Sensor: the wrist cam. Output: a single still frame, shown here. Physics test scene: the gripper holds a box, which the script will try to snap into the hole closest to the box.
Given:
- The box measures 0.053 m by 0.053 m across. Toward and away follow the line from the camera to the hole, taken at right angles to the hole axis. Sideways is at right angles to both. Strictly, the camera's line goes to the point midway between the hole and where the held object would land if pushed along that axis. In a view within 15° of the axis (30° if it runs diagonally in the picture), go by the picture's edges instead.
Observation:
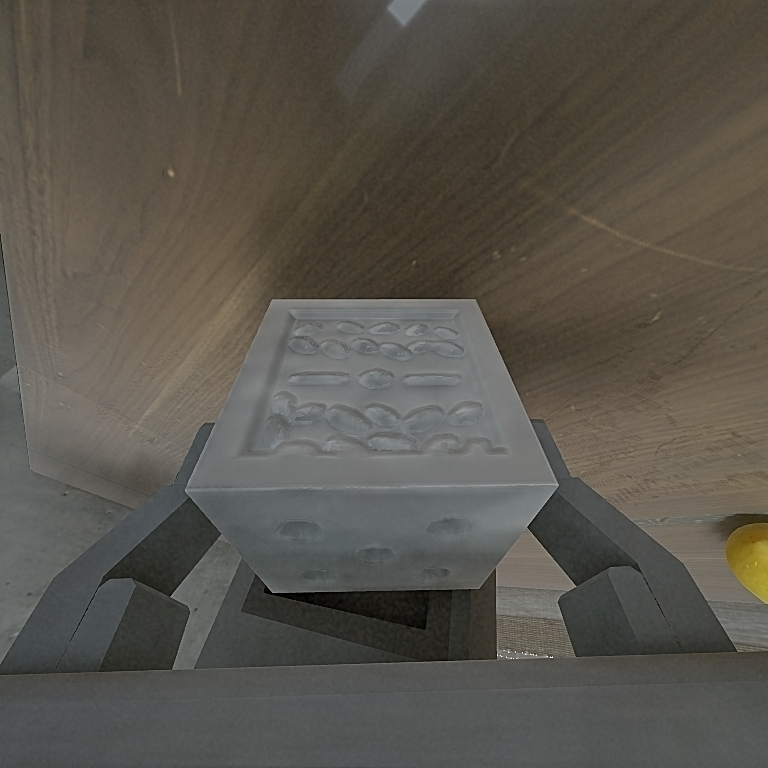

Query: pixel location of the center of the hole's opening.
(358, 512)
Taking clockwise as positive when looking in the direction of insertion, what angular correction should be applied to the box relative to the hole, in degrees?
14°
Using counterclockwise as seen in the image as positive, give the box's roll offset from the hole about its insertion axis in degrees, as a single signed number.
14
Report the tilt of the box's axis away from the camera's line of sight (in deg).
27 degrees
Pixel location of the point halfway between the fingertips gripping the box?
(375, 430)
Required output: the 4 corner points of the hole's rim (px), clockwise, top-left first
(318, 443), (444, 439), (425, 630), (262, 592)
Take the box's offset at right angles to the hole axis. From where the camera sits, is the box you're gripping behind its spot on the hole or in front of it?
In front
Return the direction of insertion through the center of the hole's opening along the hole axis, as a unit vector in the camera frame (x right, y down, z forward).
[0.38, 0.65, 0.66]
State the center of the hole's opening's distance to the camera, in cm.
12.5 cm
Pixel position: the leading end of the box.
(376, 493)
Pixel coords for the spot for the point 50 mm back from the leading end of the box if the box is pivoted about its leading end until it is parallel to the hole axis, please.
(281, 394)
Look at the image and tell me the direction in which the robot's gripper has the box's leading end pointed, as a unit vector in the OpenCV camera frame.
[-0.01, 0.72, 0.69]
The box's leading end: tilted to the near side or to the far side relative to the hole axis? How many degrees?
Far side, 16 degrees
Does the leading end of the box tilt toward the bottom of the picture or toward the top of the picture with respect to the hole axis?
Down
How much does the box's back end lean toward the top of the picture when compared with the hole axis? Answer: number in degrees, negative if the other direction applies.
18
